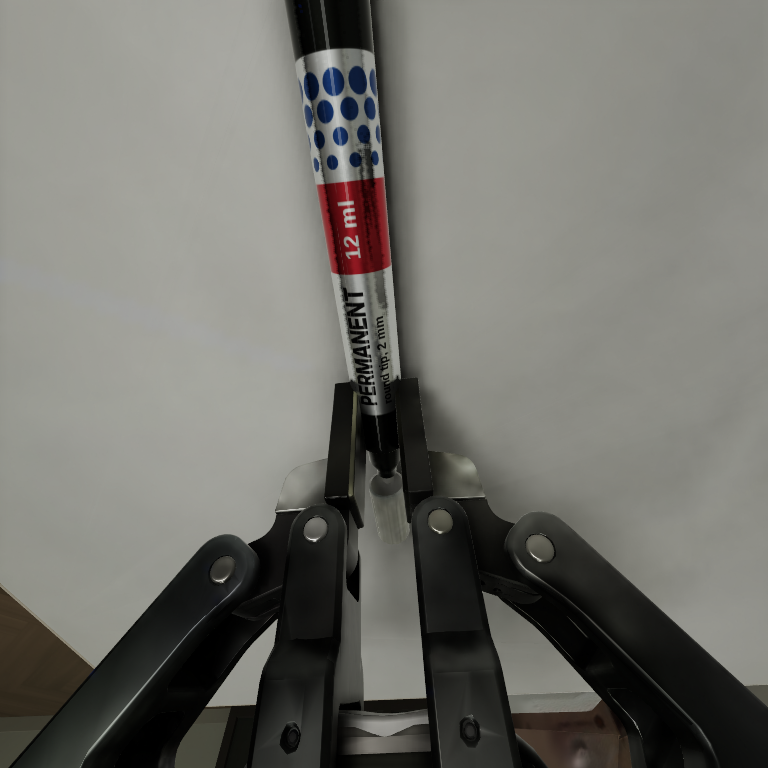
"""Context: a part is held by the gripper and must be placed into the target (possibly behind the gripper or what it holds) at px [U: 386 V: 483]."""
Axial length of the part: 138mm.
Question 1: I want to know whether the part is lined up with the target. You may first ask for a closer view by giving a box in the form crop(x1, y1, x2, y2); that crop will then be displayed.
crop(320, 410, 430, 520)
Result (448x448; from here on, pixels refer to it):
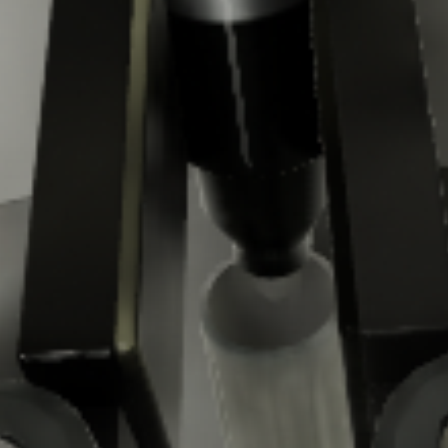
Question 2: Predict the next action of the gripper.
It's lined up and straight, so slide it straight in.
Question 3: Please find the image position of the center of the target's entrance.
[271, 297]
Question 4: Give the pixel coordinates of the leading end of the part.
[279, 298]
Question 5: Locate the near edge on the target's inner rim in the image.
[278, 348]
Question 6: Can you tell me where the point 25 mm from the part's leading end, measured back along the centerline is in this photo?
[251, 79]
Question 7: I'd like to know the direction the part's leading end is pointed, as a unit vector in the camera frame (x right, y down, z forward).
[0.10, 0.85, 0.52]
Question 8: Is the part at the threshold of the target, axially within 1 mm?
Yes
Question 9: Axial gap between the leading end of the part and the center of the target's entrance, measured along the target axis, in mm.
0.1 mm
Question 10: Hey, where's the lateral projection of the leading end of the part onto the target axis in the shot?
[271, 297]
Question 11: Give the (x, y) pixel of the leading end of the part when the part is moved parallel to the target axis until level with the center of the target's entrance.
[279, 299]
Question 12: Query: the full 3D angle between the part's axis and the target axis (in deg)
0.8 degrees
